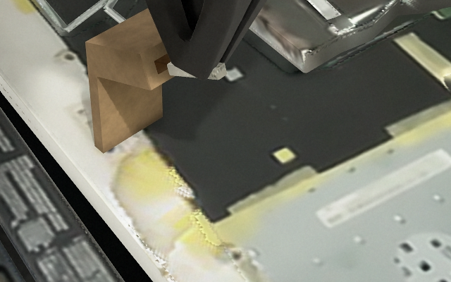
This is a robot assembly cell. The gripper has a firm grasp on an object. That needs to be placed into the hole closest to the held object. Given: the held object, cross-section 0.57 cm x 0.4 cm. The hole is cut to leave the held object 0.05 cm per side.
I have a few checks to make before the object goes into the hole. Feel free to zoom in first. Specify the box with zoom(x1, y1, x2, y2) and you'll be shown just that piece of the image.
zoom(140, 0, 260, 120)
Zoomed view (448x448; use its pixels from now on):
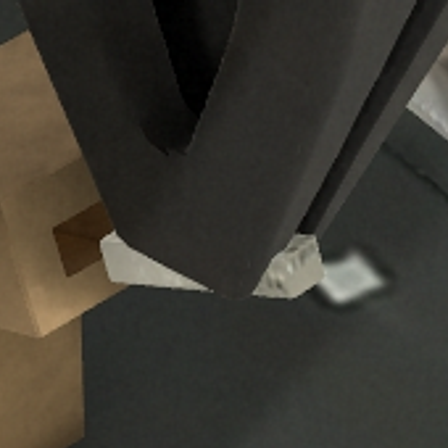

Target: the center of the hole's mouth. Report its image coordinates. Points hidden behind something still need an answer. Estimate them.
(87, 237)

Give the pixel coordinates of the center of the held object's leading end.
(122, 248)

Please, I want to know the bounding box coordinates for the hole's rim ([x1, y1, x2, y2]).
[51, 196, 123, 279]

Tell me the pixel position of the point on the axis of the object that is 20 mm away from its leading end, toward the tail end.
(292, 266)

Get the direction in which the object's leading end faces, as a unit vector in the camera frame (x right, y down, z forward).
[-0.76, -0.12, 0.64]

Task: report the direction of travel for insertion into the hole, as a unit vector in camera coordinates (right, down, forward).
[-0.65, -0.19, 0.74]

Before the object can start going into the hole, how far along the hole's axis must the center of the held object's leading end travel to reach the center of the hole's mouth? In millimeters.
4.9 mm

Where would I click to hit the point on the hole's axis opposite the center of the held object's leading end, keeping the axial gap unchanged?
(121, 245)

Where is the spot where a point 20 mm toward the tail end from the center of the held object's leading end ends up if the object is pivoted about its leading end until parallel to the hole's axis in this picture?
(266, 281)

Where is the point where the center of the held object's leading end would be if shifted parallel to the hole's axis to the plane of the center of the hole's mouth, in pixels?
(89, 240)

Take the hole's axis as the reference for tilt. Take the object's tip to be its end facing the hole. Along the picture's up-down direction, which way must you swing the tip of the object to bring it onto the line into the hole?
Upward

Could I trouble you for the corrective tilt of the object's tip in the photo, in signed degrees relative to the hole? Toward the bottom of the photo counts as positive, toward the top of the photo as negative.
-5°

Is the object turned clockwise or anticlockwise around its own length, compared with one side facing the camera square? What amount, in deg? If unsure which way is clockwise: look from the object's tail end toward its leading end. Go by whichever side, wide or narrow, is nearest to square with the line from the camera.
Anticlockwise, 30 degrees

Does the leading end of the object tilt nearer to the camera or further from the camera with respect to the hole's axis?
Nearer

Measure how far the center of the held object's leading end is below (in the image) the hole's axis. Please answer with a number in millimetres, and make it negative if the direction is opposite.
0.2
